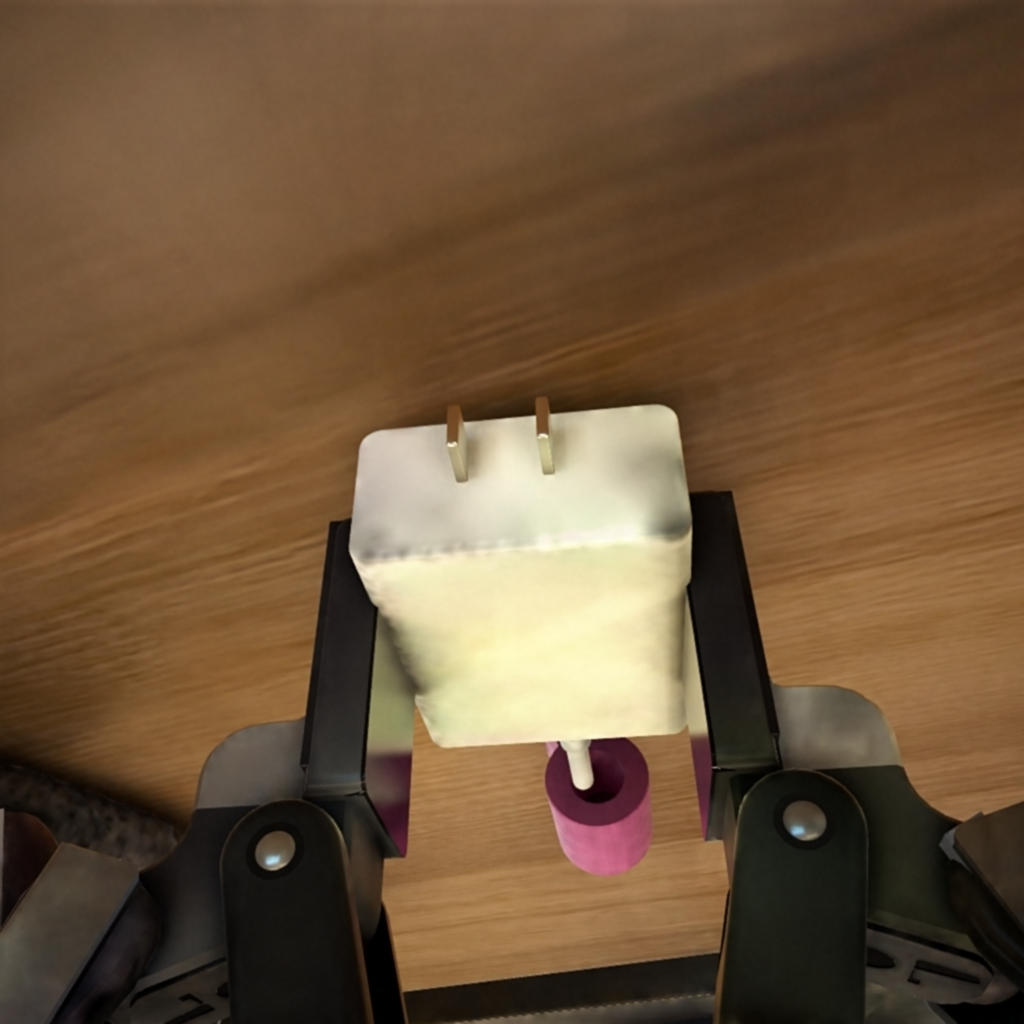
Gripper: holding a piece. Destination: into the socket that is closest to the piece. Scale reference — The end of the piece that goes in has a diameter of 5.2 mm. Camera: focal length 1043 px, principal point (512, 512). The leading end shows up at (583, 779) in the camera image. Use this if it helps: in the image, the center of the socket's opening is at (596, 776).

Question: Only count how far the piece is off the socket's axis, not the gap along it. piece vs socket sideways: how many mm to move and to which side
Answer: 2.5 mm, right
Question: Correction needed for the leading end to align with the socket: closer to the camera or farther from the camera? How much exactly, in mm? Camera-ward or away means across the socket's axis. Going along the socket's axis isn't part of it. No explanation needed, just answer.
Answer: 2.3 mm farther
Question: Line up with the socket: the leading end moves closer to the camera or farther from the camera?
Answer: farther
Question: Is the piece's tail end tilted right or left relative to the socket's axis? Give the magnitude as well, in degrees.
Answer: 0°
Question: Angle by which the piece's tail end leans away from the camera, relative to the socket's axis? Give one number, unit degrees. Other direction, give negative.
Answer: 0
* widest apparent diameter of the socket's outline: 56 px
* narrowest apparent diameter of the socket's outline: 52 px
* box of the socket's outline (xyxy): [568, 750, 624, 803]
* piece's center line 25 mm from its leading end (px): (571, 717)
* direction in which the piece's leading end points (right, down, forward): [0.13, 0.61, 0.79]
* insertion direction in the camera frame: [0.13, 0.61, 0.78]
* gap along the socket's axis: 4.8 mm
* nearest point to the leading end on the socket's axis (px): (594, 765)
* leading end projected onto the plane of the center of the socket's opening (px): (585, 790)
